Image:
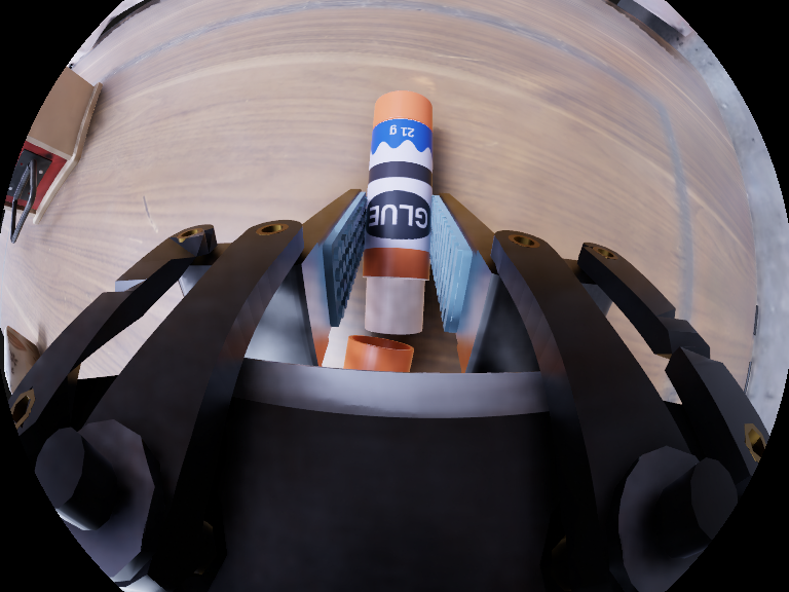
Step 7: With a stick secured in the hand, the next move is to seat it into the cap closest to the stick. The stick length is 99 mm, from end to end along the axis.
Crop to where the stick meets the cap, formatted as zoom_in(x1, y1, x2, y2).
zoom_in(250, 140, 520, 410)
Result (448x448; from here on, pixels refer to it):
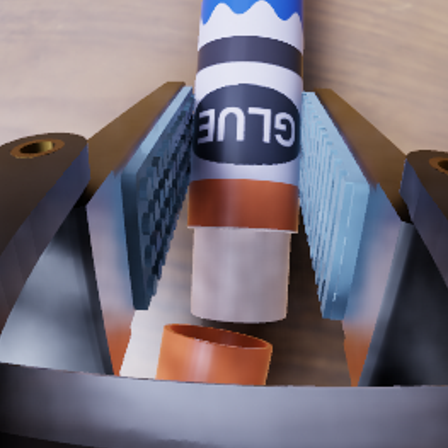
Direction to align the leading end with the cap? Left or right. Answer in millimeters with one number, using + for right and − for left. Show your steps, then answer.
Leading end at [238, 313], cap at [218, 335]
Gap along the axis ≈ 5.8 mm
Pushed straight in, it lands at [234, 337]
Its miss has a component of 15.6 px right
Scale that way ≈ 4.21 px/mm
Offset = 15.6 / 4.21 = 3.7 mm
=> -3.7
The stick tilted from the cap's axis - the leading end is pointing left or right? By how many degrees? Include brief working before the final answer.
Leading end at [238, 313]
50 mm back along its center line: [248, 107]
If it were straight, that would be at [275, 115]
The difference has a component of 28.5 px left
At about 4.05 px/mm, that's 28.5 / 4.05 = 7.0 mm
Its rear end leans asin(7.0 / 50) = 8° that way, so its leading end points right
=> Right, 8°
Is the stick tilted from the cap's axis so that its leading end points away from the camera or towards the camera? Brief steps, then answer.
If it were straight, the stick would be seen about 85° from end-on
It's seen about 81° from end-on
Its rear end leans 85 - 81 = 4° towards the camera, so its leading end points away from the camera
=> Away
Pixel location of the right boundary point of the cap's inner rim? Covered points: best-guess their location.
[267, 344]
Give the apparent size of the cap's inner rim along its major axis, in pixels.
99 px
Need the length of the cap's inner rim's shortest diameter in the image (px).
14 px
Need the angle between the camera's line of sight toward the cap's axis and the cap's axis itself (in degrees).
82°
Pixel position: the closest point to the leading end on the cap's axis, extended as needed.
[223, 311]
